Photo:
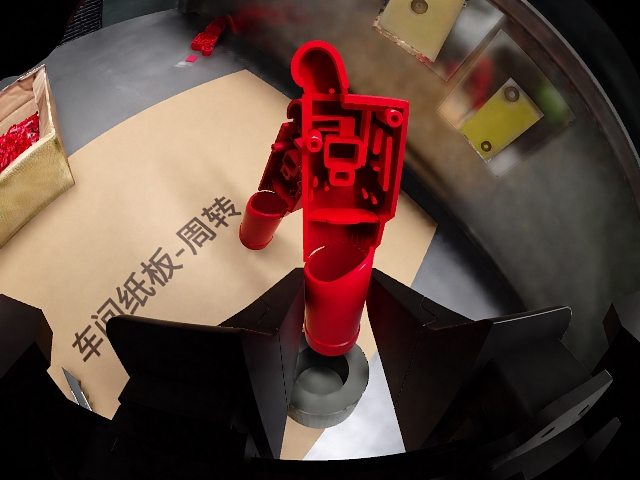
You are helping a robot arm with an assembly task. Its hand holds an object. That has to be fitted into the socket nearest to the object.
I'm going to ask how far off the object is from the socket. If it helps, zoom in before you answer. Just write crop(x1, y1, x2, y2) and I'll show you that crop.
crop(130, 100, 480, 450)
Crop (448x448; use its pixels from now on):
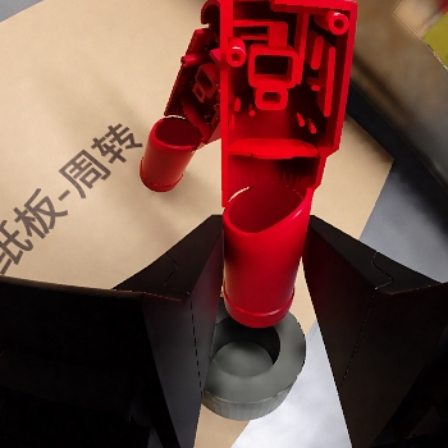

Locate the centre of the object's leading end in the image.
(257, 300)

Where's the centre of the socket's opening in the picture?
(244, 344)

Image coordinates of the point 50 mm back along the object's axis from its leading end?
(266, 201)

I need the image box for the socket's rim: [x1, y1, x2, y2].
[208, 313, 280, 377]

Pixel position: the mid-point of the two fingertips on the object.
(258, 229)

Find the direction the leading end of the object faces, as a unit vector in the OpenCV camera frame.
[-0.02, 0.83, 0.56]

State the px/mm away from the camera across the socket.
2.2

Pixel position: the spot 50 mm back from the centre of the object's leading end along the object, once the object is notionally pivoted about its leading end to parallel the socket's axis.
(268, 209)

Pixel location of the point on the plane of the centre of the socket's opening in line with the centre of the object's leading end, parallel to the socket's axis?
(255, 317)

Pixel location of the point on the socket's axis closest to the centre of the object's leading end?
(245, 329)

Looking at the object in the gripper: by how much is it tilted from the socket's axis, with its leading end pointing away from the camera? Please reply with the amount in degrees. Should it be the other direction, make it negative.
-4

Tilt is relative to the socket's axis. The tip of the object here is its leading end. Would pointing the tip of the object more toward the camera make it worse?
Yes

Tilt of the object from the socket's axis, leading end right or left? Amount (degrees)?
Right, 1°

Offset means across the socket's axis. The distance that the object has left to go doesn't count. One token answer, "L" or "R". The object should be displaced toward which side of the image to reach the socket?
L

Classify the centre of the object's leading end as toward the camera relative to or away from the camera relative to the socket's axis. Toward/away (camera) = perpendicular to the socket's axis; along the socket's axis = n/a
Away

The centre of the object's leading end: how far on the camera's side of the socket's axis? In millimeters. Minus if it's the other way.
-13.3
